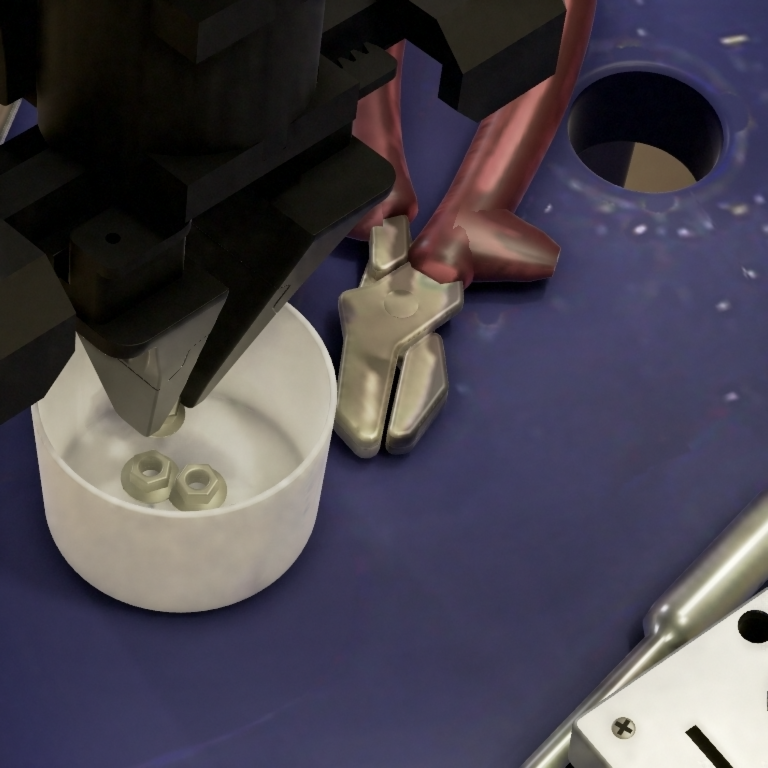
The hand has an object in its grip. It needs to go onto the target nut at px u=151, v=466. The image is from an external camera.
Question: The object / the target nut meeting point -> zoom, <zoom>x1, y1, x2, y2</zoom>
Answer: <zoom>50, 350, 190, 490</zoom>
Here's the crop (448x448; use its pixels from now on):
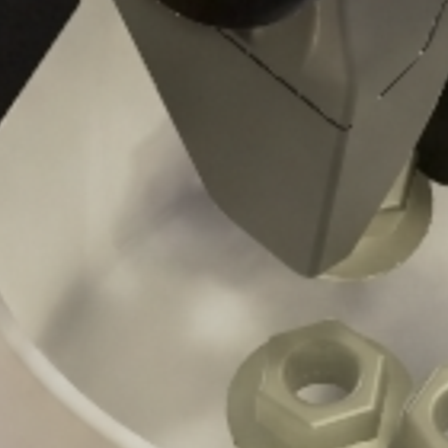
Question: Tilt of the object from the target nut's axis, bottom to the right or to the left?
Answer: Left
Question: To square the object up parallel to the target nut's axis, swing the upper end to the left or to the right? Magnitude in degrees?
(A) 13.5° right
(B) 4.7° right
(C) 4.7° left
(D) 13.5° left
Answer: D
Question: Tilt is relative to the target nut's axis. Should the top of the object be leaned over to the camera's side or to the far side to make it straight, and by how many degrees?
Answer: To the far side, 4.6 degrees.
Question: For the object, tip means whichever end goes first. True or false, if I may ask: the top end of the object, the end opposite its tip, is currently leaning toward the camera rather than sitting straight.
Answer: True
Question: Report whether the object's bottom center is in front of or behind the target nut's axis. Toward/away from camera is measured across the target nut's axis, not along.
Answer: Behind
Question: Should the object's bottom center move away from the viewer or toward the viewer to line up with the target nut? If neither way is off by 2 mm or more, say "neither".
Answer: Toward
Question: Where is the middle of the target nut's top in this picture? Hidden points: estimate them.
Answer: (323, 371)
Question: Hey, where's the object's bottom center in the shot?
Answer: (335, 196)
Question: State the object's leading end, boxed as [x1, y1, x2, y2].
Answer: [240, 111, 429, 282]
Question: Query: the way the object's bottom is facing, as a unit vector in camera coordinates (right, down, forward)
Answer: [-0.31, 0.49, 0.82]
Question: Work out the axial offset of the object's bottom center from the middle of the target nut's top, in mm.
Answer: 14.8
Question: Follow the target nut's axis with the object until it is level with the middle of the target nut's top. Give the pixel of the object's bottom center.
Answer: (332, 311)
